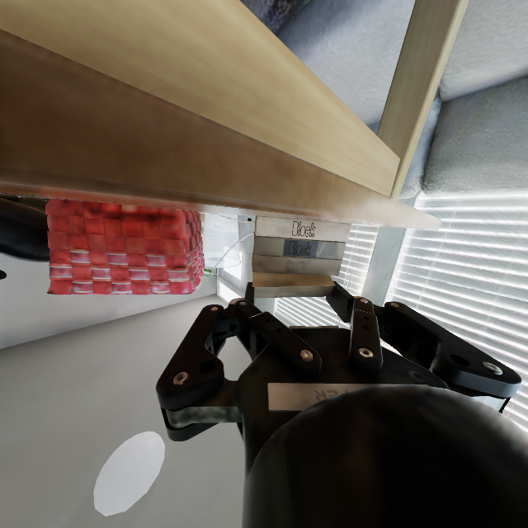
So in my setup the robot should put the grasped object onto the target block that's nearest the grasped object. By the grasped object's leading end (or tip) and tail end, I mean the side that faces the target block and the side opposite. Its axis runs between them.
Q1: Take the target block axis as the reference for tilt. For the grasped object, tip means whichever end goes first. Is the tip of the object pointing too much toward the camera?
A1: Yes

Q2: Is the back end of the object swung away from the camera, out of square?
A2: Yes

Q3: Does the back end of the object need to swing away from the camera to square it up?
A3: No
